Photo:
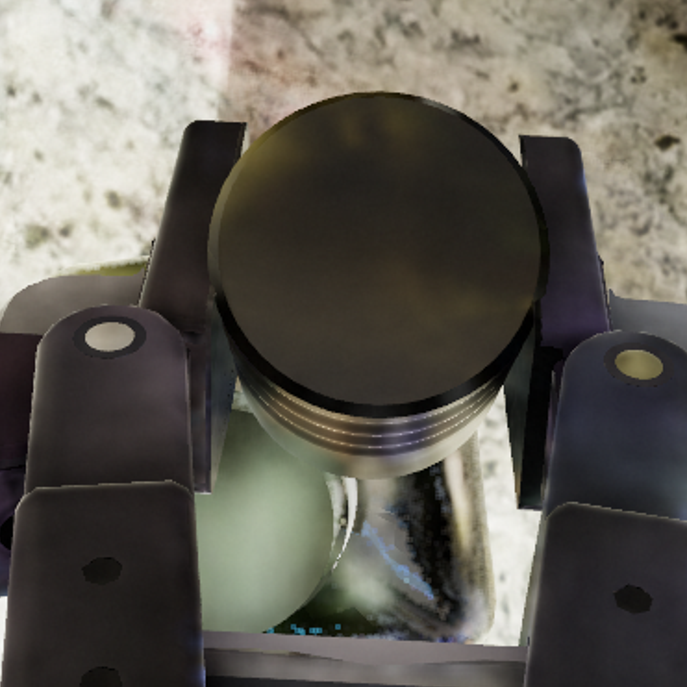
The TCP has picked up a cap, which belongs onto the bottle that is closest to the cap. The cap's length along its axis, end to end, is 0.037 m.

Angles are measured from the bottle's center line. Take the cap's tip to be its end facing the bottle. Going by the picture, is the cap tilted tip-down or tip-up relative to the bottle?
tip-down

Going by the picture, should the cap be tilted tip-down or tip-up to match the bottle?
tip-up

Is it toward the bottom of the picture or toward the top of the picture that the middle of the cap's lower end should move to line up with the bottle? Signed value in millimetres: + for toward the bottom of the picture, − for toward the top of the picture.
21.4

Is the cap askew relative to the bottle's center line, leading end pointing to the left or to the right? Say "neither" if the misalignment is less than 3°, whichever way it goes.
neither

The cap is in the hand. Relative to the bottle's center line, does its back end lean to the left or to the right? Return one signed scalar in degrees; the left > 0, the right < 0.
-2

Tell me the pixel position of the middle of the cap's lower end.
(370, 344)

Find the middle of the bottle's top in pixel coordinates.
(217, 524)

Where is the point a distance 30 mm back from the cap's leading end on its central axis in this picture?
(377, 269)

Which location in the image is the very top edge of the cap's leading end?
(369, 215)

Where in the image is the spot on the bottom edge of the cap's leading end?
(371, 479)

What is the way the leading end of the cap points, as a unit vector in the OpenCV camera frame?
[-0.03, 0.29, 0.96]

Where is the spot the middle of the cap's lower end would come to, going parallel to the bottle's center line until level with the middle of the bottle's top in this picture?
(370, 342)

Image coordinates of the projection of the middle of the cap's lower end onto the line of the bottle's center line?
(211, 533)

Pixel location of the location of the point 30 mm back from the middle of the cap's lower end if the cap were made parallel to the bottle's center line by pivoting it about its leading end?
(369, 354)
